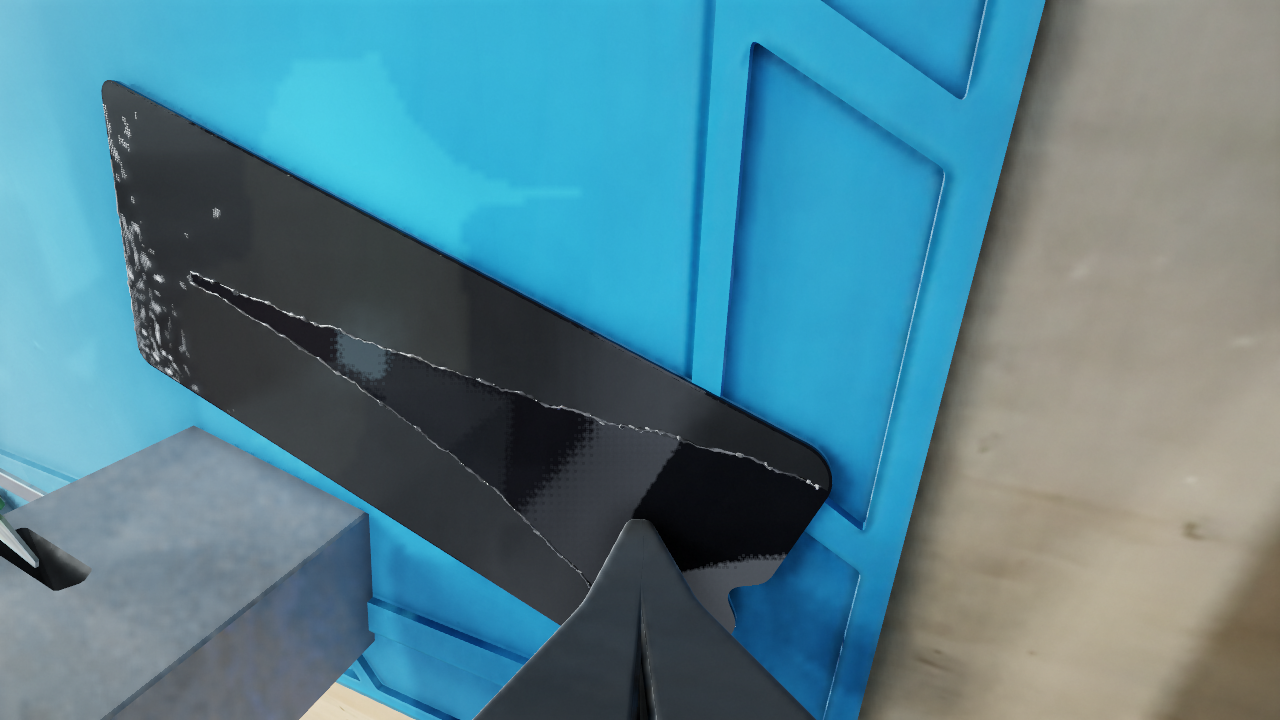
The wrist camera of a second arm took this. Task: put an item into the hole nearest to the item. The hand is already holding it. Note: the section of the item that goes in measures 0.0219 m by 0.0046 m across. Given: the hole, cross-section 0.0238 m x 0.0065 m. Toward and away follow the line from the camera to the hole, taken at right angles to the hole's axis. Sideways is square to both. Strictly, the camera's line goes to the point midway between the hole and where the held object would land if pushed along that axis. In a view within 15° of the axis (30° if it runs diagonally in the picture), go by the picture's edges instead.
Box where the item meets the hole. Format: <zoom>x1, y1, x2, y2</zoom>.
<zoom>0, 460, 180, 640</zoom>
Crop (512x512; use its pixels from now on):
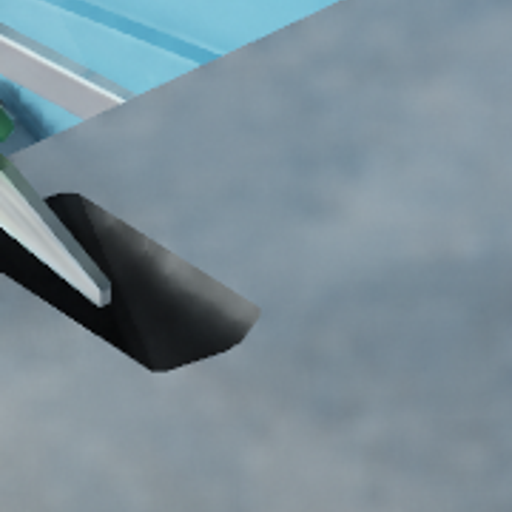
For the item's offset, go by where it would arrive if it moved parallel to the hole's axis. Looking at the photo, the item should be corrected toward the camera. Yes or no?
No
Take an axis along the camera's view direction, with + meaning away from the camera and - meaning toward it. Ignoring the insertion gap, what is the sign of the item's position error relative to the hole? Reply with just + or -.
-
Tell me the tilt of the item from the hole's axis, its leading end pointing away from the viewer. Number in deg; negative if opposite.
2
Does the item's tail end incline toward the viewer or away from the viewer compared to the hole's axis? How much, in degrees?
toward, 2°
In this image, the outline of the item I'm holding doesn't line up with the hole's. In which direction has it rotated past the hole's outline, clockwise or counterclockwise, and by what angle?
Clockwise, 3°.
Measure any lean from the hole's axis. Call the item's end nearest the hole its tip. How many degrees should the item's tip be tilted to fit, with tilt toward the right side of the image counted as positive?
-9°
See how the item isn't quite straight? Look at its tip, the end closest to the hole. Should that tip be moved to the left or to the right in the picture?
Left
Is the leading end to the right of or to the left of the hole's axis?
left
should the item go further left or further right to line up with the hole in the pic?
further right
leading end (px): (54, 264)
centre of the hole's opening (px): (116, 280)
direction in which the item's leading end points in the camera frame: [-0.11, 0.79, 0.60]
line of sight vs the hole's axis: 49°
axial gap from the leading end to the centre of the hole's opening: 4 mm
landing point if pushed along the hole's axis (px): (72, 305)
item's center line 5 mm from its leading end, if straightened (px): (30, 212)
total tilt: 9°
